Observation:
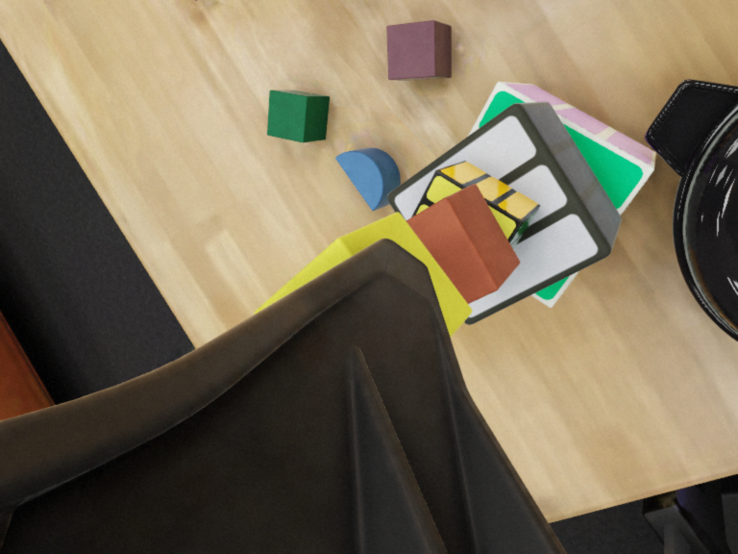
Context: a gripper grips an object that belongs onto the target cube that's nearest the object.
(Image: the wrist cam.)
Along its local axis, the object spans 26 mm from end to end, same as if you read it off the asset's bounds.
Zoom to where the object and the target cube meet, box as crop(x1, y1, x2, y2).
crop(250, 120, 540, 410)
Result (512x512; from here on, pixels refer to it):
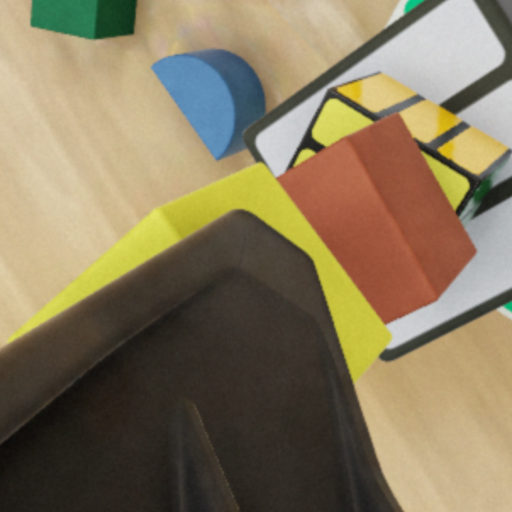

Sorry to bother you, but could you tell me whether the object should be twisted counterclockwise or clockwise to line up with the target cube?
Clockwise

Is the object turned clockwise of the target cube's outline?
No.

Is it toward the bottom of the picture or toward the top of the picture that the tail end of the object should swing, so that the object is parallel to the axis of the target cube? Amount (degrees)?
0.1° down

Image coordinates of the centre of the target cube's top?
(316, 258)

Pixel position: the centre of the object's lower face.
(252, 304)

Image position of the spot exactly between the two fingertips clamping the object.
(163, 295)

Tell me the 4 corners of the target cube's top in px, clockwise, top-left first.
(203, 220), (345, 134), (440, 301), (290, 371)

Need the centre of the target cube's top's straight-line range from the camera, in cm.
14.1 cm

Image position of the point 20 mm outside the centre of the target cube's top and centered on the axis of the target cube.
(259, 300)

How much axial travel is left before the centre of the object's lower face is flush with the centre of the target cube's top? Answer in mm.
22.4 mm

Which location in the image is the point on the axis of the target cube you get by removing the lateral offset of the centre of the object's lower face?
(251, 306)

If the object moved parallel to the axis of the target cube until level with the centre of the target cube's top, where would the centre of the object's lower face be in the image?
(317, 257)
